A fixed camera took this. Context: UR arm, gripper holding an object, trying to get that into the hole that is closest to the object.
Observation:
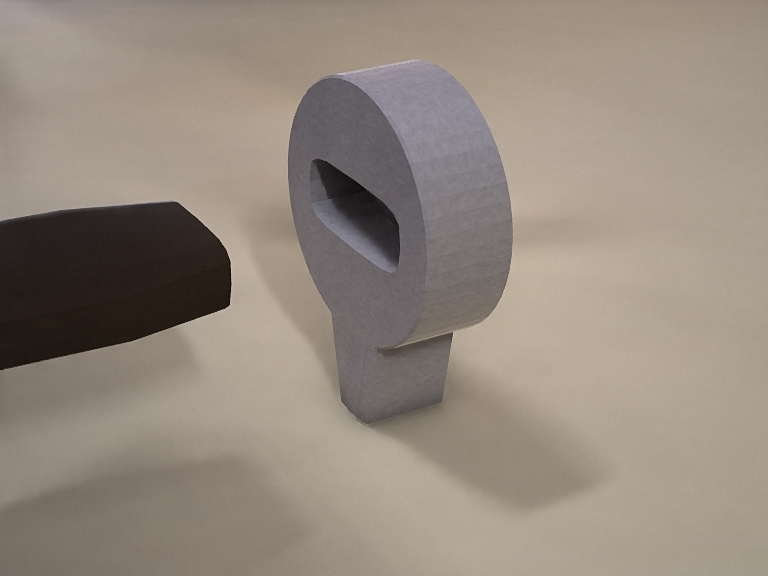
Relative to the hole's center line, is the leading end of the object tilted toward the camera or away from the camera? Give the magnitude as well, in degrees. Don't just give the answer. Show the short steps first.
If it were straight, the object would be seen about 68° from end-on
It's seen about 66° from end-on
Its tail end leans 68 - 66 = 2° toward the camera, so its leading end points away from the camera
=> away, 2 degrees

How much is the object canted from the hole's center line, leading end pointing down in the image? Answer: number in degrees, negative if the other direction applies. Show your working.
Leading end at [199, 252]
20 mm back along its center line: [99, 273]
If it were straight, that would be at [98, 276]
The difference has a component of 1.9 px up in the image
At about 5.59 px/mm, that's 1.9 / 5.59 = 0.3 mm
Its tail end leans asin(0.3 / 20) = 1° that way, so its leading end points down in the image
=> 1
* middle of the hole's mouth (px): [353, 214]
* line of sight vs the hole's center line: 62 degrees
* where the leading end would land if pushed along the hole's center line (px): [353, 217]
